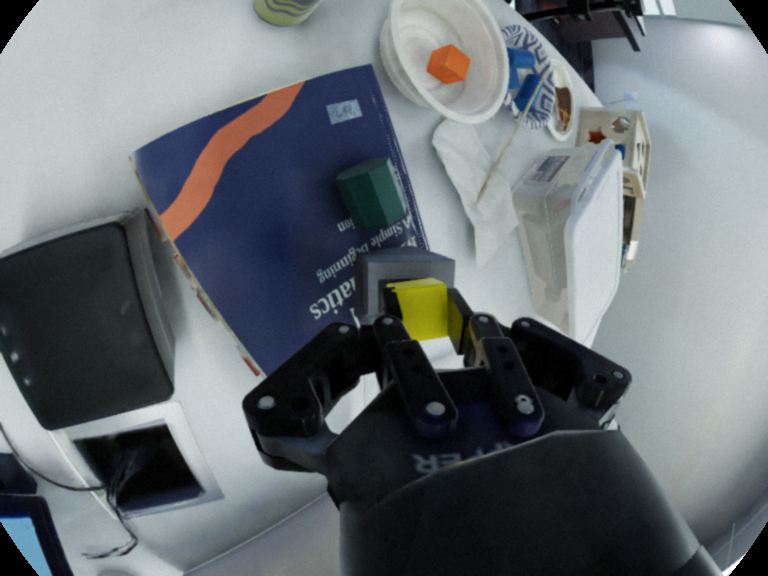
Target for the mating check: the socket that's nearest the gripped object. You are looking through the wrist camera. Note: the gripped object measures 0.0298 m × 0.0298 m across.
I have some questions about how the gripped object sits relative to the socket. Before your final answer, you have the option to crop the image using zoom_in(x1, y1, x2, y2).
zoom_in(350, 240, 450, 340)
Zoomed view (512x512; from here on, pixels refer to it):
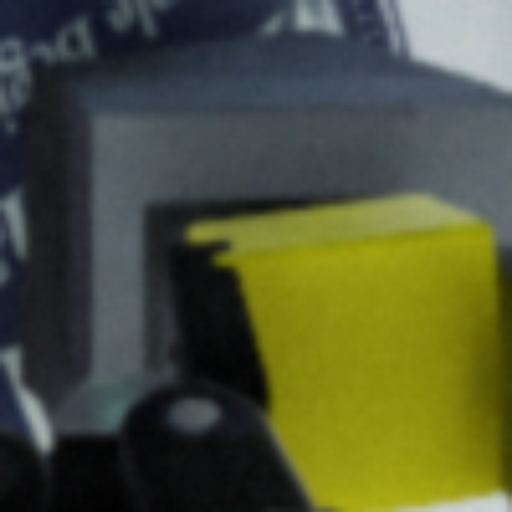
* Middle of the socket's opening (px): (258, 312)
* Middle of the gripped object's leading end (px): (320, 328)
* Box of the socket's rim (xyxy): [143, 195, 372, 427]
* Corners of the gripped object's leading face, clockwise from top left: (185, 224), (426, 191), (449, 426), (214, 462)
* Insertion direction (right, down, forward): [-0.17, -0.23, 0.96]
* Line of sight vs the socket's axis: 20°
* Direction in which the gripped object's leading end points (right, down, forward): [-0.08, -0.13, 0.99]
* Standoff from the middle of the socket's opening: 19.0 mm
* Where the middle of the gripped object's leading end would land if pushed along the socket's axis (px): (284, 288)
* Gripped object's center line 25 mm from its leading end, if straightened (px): (379, 393)
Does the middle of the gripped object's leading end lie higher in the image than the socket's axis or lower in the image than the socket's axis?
Higher
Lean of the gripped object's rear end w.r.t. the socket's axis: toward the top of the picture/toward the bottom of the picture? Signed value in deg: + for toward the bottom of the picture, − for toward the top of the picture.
-6
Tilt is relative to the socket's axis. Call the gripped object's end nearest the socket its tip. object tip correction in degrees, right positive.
-5
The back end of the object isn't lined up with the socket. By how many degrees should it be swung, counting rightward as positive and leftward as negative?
+5°
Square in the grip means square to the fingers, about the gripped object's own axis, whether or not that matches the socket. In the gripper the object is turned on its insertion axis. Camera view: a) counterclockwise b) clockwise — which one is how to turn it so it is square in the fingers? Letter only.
b
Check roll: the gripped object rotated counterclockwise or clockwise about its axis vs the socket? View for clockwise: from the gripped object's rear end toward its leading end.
Counterclockwise
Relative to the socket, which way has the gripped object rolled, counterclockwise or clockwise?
Counterclockwise
